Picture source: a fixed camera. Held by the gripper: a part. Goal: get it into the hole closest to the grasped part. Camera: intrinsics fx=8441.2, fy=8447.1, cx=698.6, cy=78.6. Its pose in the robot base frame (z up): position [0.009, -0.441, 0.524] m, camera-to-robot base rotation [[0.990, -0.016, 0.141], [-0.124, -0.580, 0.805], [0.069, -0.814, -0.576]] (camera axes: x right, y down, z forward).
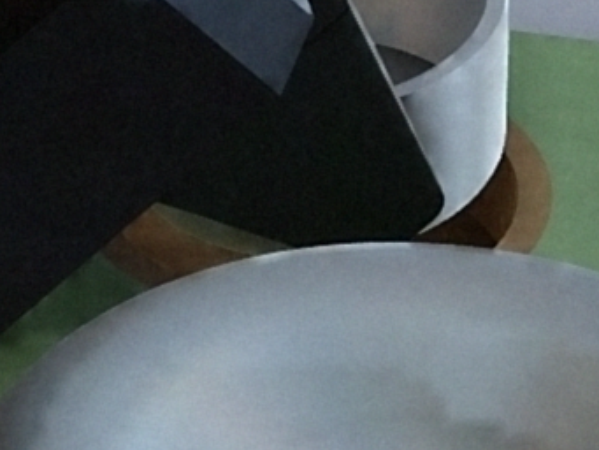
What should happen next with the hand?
Swing the part's tail end 5° right, pivoting on its lower end. Then slide it straight in.
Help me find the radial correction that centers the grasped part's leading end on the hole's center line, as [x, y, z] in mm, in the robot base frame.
[-0.2, 0.3, 0.0]
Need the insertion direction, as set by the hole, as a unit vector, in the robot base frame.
[0.00, 0.00, -1.00]
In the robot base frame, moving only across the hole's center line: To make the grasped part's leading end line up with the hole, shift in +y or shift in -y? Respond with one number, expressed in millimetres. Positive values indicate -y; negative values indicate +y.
-0.3
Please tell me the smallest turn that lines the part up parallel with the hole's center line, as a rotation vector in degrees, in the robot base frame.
[-1, 5, 0]
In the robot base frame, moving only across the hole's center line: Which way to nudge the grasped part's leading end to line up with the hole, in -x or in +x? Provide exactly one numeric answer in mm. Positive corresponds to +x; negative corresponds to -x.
-0.2
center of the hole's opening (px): x=309, y=183
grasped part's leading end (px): x=313, y=152
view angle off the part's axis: 53°
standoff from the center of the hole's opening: 4.0 mm
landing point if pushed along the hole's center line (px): x=311, y=185
